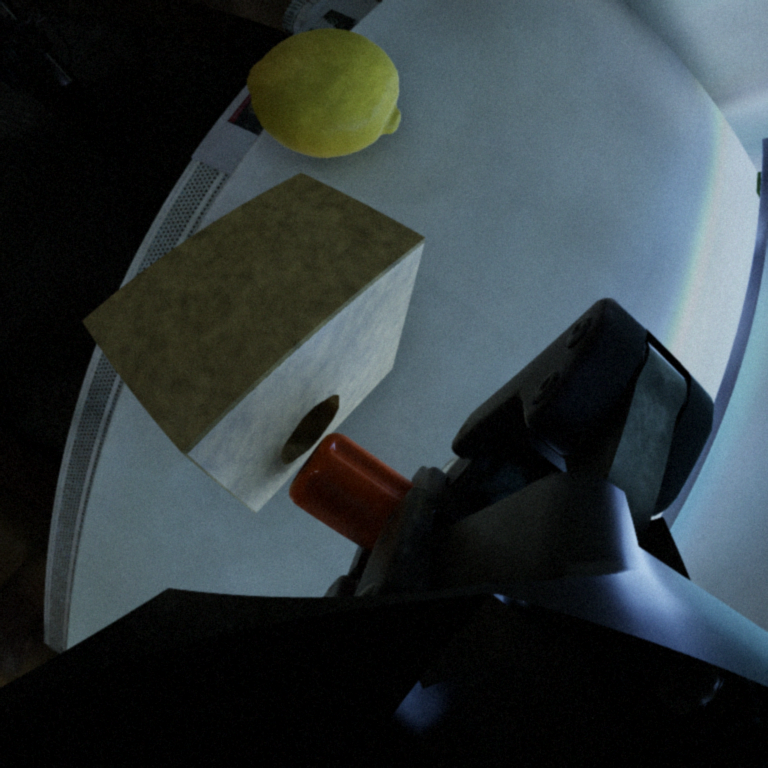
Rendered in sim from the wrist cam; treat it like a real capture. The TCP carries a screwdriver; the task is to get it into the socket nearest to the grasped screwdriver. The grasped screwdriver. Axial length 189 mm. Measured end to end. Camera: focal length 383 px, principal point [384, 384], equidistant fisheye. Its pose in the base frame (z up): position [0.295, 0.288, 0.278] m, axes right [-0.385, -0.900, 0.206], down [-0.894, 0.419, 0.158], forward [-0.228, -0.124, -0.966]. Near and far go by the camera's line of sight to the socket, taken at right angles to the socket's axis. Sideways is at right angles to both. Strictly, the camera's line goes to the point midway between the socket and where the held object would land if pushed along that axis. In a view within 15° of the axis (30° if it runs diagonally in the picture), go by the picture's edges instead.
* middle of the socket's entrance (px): [311, 430]
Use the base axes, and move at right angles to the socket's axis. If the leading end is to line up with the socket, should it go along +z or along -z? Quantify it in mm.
-z, 2.1 mm
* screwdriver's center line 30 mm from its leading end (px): [378, 510]
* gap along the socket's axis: 6.1 mm
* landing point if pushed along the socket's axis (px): [294, 450]
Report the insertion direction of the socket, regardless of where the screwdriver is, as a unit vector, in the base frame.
[0.78, 0.43, -0.46]
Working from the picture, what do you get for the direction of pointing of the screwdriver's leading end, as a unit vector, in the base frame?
[0.86, 0.48, -0.17]
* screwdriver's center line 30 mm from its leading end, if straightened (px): [376, 518]
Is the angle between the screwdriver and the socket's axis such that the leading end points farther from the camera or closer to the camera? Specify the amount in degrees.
closer, 17°
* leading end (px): [307, 461]
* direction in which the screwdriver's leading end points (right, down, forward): [-0.80, -0.59, -0.10]
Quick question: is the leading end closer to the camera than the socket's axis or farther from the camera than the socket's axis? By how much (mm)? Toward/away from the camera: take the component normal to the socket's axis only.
closer, 0.1 mm
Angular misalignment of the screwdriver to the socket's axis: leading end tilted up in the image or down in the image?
down
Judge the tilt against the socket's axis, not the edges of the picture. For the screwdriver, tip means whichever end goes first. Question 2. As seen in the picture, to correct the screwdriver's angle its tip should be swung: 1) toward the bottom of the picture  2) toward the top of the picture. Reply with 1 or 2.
2
